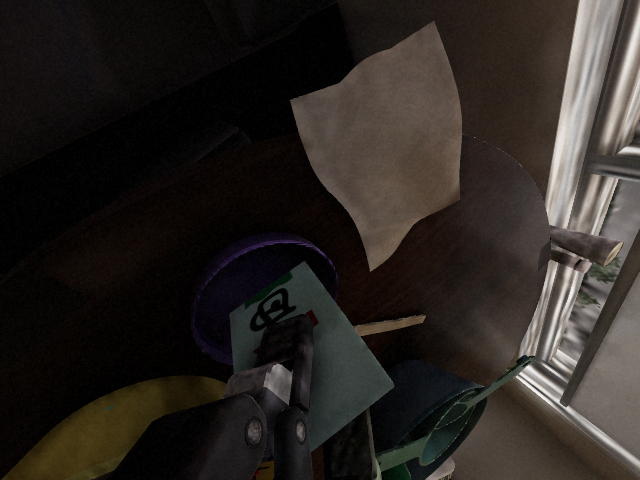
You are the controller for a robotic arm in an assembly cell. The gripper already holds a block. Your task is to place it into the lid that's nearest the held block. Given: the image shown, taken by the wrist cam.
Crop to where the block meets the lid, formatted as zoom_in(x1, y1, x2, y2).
zoom_in(130, 130, 480, 480)
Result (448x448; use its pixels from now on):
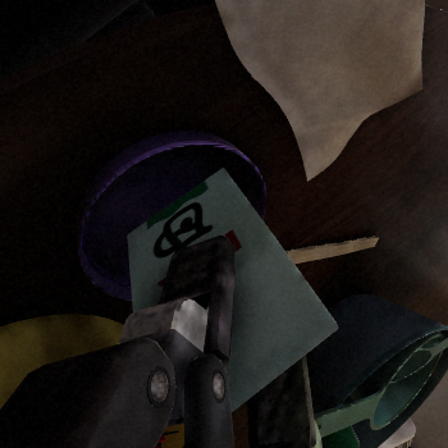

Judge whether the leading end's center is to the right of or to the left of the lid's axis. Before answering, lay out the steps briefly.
Leading end at (205, 235), lid at (184, 228)
Gap along the axis ≈ 10.3 mm
Pushed straight in, it lands at (198, 222)
Its miss has a component of 15.4 px to the right
Scale that way ≈ 2.09 px/mm
Offset = 15.4 / 2.09 = 7.4 mm
Answer: right

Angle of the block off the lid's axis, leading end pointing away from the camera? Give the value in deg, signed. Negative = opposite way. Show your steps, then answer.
If it were straight, the block would be seen about 46° from end-on
It's seen about 38° from end-on
Its back end leans 46 - 38 = 8° nearer to the camera, so its leading end points further from the camera
Answer: 8

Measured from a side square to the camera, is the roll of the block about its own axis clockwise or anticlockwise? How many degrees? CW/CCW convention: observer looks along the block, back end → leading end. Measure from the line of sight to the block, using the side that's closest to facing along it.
anticlockwise, 13°

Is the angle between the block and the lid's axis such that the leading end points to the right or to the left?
right

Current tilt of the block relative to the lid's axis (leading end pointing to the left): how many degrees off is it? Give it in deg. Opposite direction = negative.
-5
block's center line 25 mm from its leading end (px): (220, 270)
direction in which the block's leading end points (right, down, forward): [-0.34, -0.33, 0.88]
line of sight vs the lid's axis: 44°
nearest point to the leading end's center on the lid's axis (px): (191, 242)
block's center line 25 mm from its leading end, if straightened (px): (227, 273)
